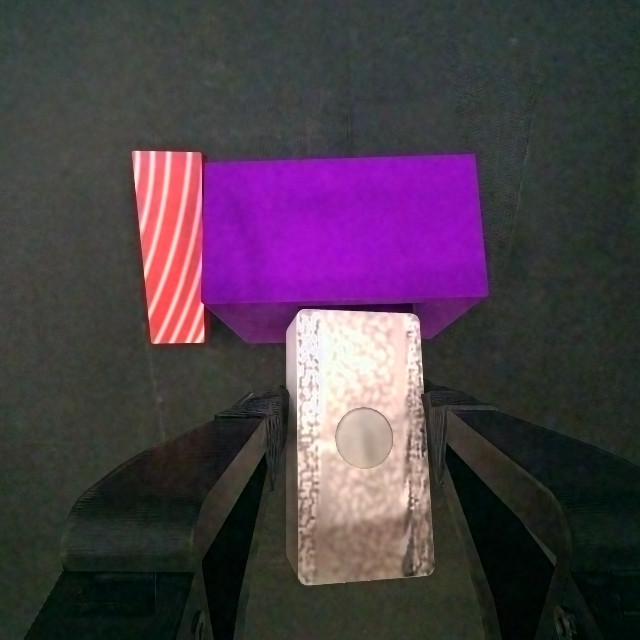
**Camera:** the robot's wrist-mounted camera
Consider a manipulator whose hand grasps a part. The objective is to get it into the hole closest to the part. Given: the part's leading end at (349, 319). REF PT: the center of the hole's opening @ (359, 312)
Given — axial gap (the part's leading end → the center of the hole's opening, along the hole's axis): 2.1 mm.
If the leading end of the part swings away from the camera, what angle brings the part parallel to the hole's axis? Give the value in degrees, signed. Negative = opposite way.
-1
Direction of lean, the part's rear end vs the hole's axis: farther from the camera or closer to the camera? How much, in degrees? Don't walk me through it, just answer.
closer, 1 deg
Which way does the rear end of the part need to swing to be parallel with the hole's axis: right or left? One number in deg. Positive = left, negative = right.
-1
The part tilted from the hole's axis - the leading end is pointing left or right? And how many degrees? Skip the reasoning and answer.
right, 1 deg
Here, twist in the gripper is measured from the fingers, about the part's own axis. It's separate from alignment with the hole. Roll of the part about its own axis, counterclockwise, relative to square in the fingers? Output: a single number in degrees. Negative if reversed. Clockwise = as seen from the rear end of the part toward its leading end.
-13
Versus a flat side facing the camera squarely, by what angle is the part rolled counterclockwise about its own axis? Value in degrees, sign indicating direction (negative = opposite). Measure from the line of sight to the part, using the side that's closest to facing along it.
-15
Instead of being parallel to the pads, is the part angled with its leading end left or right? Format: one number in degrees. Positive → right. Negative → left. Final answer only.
0
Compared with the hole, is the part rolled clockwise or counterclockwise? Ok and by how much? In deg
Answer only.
clockwise, 13 deg
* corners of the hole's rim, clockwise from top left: (297, 306), (427, 302), (413, 318), (302, 321)
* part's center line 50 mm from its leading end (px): (353, 491)
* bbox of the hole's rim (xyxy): [297, 302, 427, 321]
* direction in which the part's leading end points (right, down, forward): [-0.01, -0.97, 0.22]
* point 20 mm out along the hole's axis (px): (362, 378)
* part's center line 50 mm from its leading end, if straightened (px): (355, 491)
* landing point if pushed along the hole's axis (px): (349, 313)
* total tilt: 2 deg
